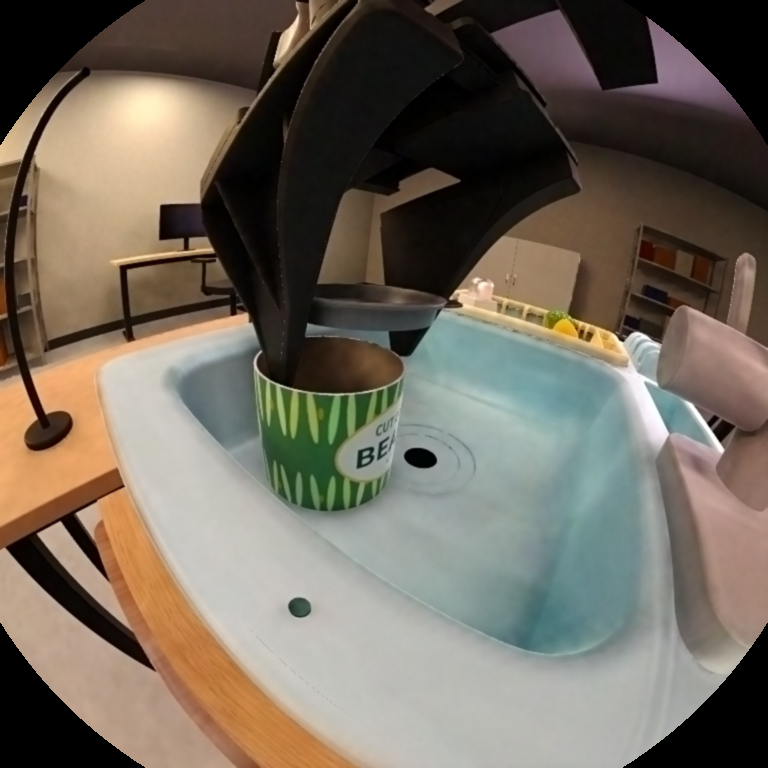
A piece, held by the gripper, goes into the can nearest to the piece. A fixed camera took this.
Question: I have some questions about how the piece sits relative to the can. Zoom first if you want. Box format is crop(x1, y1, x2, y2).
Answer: crop(220, 140, 530, 450)
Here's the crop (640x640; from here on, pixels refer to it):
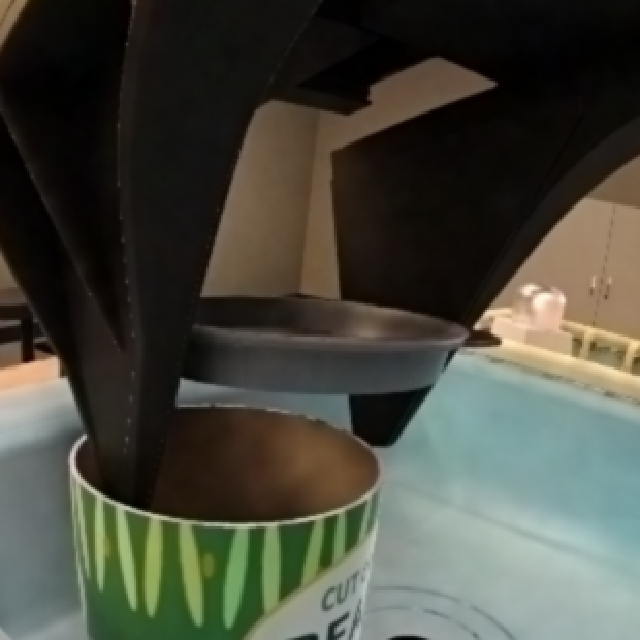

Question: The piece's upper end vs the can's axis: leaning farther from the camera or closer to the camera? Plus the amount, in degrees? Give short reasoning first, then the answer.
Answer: If it were straight, the piece would be seen about 77° from end-on
It's seen about 79° from end-on
Its upper end leans 79 - 77 = 2° farther from the camera, so its bottom points closer to the camera
=> Farther, 2°

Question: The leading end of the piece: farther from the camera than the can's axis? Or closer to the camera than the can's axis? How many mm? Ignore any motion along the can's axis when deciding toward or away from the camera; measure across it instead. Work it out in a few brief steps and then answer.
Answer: Bottom at (294, 359), can at (227, 452)
Gap along the axis ≈ 18.0 mm
Pushed straight in, it lands at (287, 444)
Its miss has a component of 11.2 px farther from the camera
Scale that way ≈ 1.81 px/mm
Offset = 11.2 / 1.81 = 6.2 mm
=> Farther, 6.2 mm

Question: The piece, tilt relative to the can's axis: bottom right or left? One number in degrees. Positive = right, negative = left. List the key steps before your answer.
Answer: Bottom at (294, 359)
10 mm back along its center line: (298, 308)
If it were straight, that would be at (299, 309)
The difference has a component of 1.3 px left
At about 5.22 px/mm, that's 1.3 / 5.22 = 0.2 mm
Its upper end leans asin(0.2 / 10) = 1° that way, so its bottom points right
=> 1

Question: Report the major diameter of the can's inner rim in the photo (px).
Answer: 304 px

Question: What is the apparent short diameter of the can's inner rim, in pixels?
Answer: 117 px

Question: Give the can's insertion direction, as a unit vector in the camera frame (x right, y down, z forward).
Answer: [-0.11, 0.90, 0.43]

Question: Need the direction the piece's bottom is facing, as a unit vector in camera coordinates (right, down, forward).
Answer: [-0.08, 0.92, 0.39]

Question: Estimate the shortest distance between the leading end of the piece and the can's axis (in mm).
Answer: 13.3 mm
